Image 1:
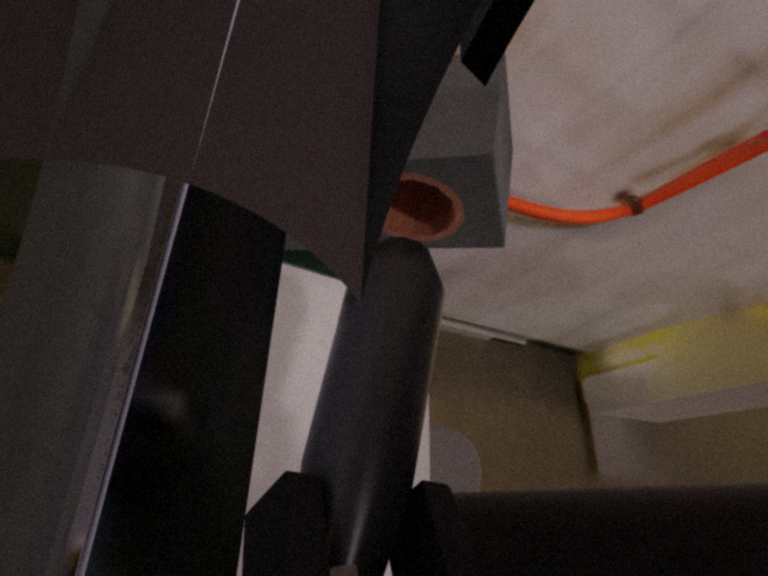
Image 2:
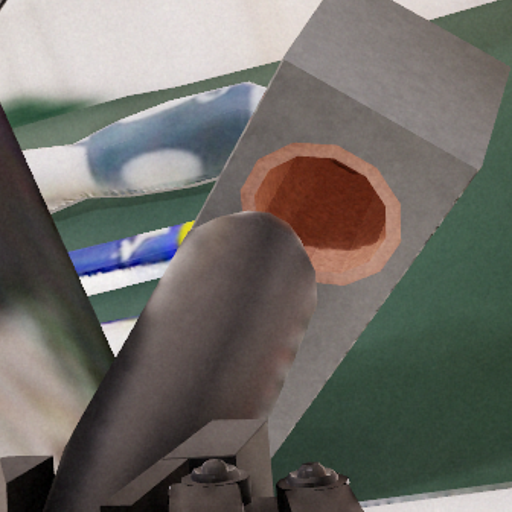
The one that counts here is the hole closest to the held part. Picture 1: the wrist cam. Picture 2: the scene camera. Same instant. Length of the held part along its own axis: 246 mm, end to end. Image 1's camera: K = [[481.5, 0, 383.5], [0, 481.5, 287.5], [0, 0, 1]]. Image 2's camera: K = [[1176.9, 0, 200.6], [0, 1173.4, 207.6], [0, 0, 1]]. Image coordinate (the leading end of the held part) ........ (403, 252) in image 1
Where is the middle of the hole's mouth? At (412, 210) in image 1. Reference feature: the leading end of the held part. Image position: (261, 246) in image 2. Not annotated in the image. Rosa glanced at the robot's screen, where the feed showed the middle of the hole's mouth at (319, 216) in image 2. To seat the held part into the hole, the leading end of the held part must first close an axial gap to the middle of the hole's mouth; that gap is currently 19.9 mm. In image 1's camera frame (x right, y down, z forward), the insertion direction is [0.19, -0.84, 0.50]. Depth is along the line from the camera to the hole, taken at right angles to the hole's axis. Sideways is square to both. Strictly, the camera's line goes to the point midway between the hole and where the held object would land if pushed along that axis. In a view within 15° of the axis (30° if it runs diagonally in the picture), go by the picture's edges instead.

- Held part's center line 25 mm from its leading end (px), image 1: (384, 343)
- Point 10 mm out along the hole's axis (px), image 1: (406, 237)
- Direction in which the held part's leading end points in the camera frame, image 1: [0.20, -0.86, 0.47]
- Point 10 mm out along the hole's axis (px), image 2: (305, 245)
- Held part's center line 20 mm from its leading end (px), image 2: (226, 319)
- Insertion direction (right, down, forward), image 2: [0.33, -0.50, 0.80]
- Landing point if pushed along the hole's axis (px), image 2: (294, 187)
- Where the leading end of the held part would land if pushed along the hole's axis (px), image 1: (416, 194)

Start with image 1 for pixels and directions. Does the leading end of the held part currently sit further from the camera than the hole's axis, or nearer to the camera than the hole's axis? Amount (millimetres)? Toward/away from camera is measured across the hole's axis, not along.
Nearer, 7.1 mm

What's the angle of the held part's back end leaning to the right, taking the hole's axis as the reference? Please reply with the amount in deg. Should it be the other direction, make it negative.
-0.2

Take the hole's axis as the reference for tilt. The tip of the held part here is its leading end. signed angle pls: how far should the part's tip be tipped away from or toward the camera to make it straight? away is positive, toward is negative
+1.8°

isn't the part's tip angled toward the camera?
yes
